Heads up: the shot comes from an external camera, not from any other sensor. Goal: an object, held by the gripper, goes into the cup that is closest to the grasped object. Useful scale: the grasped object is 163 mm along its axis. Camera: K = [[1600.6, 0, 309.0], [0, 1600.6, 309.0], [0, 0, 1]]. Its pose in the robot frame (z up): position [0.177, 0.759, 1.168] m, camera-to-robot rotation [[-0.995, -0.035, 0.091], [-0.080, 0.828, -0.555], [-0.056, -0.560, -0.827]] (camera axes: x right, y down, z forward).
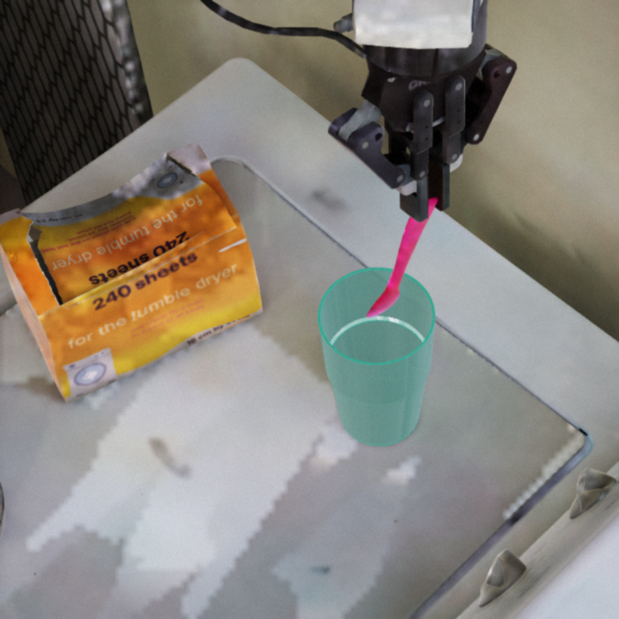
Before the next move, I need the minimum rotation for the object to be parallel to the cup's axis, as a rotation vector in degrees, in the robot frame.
[6, 13, 0]
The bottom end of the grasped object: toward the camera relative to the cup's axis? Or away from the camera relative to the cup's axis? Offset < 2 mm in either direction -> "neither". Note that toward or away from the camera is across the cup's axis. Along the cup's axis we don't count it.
neither
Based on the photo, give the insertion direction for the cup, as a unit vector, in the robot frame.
[0.00, 0.00, -1.00]
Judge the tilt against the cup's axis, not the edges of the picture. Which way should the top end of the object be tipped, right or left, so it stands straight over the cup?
It should be tipped left.
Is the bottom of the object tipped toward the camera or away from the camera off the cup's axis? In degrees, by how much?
away, 7 deg
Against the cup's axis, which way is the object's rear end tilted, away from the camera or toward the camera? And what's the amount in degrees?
toward, 7 deg
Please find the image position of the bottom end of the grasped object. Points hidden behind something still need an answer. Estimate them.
(376, 314)
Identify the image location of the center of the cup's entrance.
(376, 314)
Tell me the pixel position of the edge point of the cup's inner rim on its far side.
(374, 269)
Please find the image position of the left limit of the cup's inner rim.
(320, 317)
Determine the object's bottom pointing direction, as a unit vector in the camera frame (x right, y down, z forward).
[-0.17, 0.44, 0.88]
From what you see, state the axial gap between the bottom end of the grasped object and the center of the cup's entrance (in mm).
1.0 mm
